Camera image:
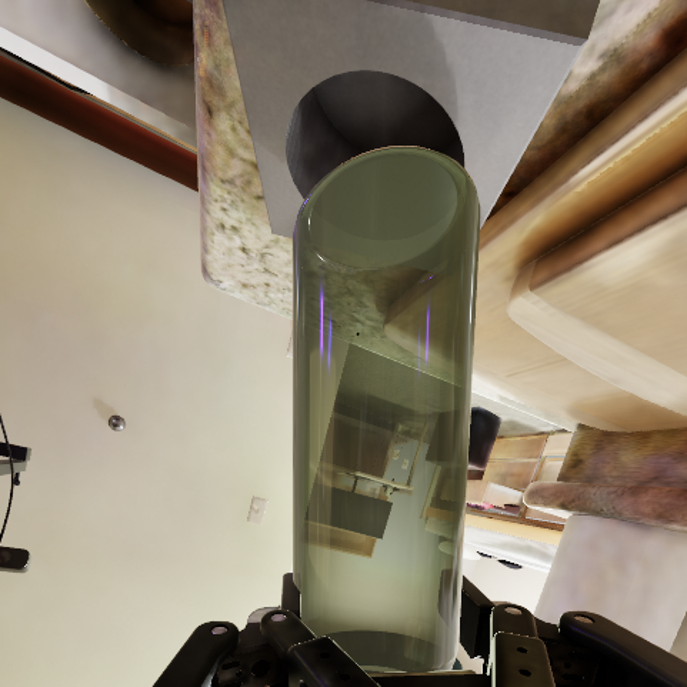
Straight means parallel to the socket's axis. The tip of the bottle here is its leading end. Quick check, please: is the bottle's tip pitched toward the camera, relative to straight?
No
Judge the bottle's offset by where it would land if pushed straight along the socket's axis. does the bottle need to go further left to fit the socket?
yes
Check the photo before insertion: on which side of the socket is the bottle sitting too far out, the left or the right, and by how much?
The right, 8 mm
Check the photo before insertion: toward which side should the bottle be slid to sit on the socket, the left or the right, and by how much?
The left, 8 mm
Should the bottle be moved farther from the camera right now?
Yes
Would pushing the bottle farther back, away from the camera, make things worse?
No
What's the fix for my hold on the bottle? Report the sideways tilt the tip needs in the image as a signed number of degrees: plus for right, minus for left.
14°
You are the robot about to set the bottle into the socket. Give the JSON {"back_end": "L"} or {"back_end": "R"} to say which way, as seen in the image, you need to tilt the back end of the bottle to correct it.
{"back_end": "L"}
